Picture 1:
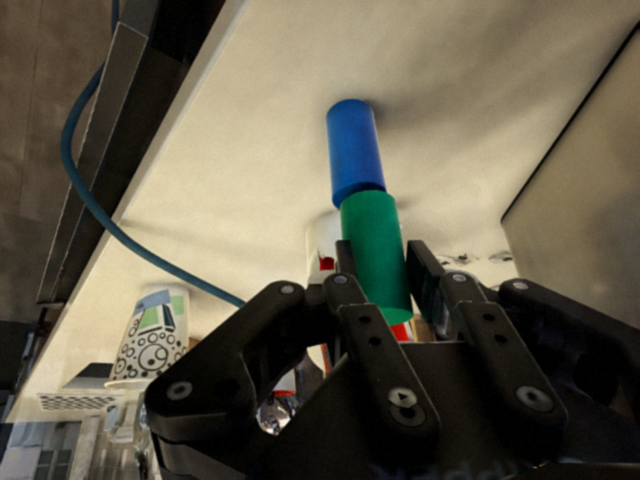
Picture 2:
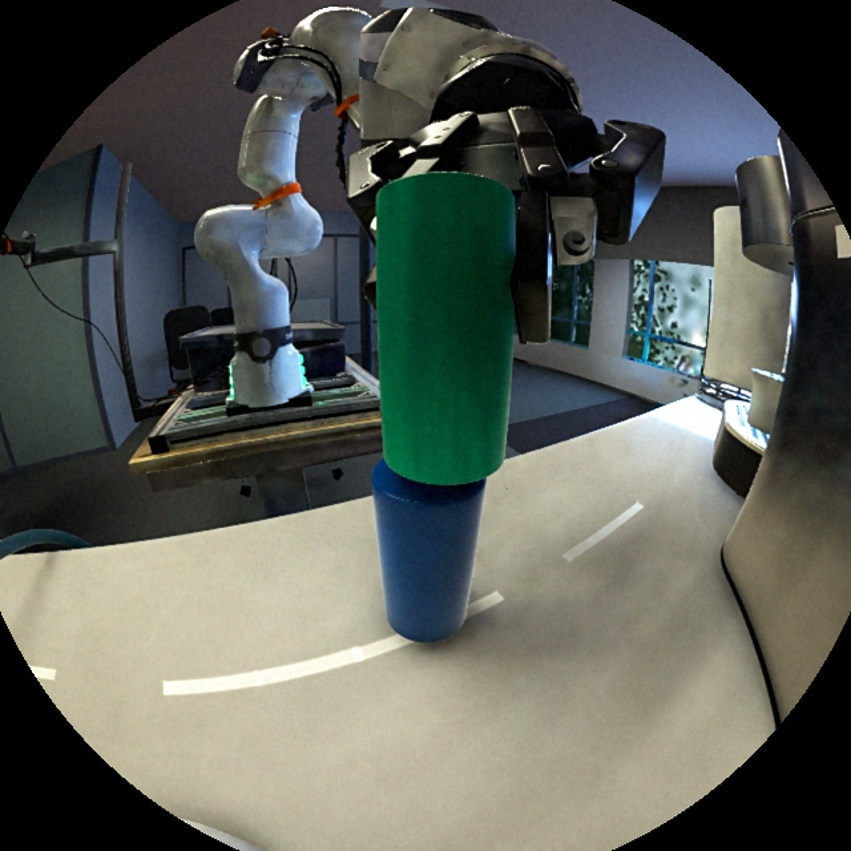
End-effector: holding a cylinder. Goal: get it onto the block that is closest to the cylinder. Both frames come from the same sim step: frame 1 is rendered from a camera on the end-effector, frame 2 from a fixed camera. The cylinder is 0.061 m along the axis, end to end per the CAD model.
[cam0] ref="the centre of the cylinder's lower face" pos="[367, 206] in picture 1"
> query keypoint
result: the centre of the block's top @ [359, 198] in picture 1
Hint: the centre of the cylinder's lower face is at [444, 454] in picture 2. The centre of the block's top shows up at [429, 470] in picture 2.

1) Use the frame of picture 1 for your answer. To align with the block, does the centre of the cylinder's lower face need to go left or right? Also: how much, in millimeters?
left, 3.8 mm
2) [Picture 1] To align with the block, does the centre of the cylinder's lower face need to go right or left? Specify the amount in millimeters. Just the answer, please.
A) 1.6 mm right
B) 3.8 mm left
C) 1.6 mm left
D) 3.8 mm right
B
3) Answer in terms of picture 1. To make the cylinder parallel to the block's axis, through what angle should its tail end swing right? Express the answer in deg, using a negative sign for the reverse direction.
1
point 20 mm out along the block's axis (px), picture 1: [363, 231]
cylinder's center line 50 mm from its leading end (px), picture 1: [377, 296]
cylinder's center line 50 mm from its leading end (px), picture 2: [445, 240]
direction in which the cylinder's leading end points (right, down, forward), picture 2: [0.01, 0.93, 0.36]
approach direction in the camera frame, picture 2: [-0.01, 0.93, 0.37]
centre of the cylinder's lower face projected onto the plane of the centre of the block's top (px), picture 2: [443, 473]
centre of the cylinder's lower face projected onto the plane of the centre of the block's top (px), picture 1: [366, 198]
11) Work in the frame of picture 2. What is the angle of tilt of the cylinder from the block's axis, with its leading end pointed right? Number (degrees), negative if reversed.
1
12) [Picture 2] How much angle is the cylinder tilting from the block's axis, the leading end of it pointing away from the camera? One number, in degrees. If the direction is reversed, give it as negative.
-1
